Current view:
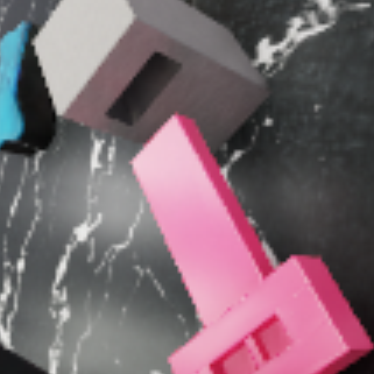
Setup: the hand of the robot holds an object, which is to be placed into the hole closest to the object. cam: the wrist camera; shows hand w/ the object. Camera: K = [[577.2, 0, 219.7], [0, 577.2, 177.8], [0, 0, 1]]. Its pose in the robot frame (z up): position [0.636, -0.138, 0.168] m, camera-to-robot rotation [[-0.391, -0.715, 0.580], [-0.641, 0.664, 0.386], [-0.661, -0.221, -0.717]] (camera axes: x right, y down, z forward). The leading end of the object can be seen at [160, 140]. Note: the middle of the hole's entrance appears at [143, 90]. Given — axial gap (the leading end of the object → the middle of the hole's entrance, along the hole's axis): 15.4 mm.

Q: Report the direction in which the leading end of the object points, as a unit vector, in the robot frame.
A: [1.00, -0.04, 0.08]

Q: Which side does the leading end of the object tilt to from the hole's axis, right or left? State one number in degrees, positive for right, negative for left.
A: 0

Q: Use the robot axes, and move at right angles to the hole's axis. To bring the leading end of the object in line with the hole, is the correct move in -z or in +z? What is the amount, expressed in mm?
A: +z, 6.7 mm

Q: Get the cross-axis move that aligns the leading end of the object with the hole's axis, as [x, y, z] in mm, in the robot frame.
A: [0.0, -7.0, 6.7]

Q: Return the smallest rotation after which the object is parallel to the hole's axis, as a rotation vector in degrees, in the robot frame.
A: [0, 5, 2]

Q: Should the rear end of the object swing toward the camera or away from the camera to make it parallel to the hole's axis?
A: toward

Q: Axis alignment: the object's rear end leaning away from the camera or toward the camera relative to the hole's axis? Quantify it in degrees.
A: away, 5 deg

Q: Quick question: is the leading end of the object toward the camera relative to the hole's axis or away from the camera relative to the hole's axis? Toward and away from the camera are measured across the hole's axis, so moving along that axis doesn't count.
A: away

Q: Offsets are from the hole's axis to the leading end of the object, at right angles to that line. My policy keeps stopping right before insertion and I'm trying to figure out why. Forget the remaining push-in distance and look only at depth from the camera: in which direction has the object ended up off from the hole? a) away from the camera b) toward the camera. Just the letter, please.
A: a

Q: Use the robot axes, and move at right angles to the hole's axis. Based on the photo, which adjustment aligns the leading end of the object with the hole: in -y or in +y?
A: -y
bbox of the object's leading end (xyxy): [129, 112, 192, 166]
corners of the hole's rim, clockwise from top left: [155, 50], [184, 65], [133, 126], [103, 115]
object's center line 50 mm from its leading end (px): [222, 264]
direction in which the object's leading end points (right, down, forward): [-0.41, -0.76, 0.50]
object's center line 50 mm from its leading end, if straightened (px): [218, 258]
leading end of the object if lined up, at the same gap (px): [158, 120]
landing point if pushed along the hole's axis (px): [146, 111]
